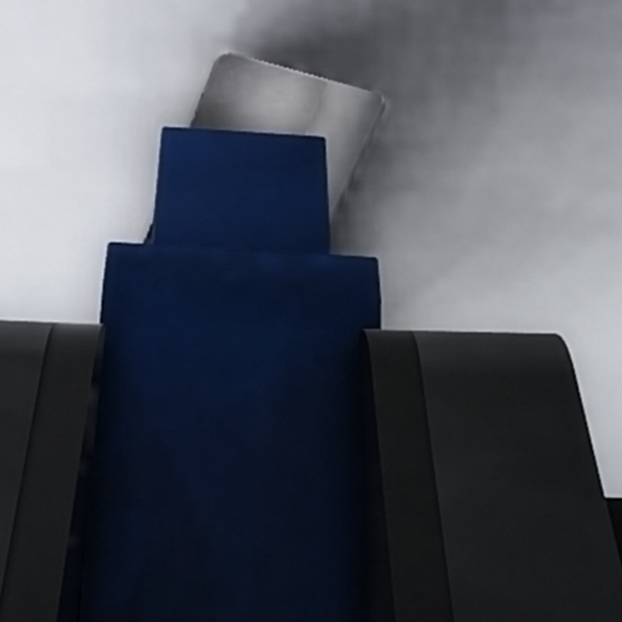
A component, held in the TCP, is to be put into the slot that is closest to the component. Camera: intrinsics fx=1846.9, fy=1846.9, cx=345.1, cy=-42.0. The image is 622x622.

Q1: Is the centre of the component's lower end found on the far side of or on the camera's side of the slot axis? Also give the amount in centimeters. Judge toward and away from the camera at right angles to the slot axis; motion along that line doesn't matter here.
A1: far side, 0.03 cm
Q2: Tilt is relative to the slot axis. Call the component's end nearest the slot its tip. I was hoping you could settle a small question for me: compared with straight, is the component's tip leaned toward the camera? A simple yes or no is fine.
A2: No
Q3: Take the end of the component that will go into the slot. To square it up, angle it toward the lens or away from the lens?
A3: Toward the lens
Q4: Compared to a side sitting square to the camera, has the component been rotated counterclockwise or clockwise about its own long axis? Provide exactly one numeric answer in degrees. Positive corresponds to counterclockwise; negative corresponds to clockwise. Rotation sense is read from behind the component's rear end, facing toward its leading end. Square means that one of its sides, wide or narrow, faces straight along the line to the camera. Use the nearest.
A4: -3
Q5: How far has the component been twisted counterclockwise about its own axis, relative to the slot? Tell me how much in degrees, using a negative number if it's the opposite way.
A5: +13
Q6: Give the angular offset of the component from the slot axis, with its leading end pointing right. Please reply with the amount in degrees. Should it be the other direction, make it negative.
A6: 0
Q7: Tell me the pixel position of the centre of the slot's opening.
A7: (231,241)
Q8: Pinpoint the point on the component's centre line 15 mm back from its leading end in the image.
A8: (219,578)
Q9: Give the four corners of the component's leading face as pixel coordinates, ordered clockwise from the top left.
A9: (161,126), (325,136), (287,469), (139,462)
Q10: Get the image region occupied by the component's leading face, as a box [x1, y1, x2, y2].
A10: [139, 126, 325, 469]
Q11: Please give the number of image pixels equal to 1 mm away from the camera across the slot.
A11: 16.9
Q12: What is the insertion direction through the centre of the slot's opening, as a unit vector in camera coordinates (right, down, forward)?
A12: [-0.03, -0.54, 0.84]
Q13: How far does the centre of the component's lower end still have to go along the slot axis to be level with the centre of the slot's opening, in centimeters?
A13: 0.39 cm
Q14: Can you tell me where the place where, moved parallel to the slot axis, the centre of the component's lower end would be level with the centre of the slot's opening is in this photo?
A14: (230,247)
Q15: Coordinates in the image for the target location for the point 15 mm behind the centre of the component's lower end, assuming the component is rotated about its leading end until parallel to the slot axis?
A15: (216,597)
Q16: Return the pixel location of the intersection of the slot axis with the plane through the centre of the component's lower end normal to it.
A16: (228,302)
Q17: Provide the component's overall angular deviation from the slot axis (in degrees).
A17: 4°
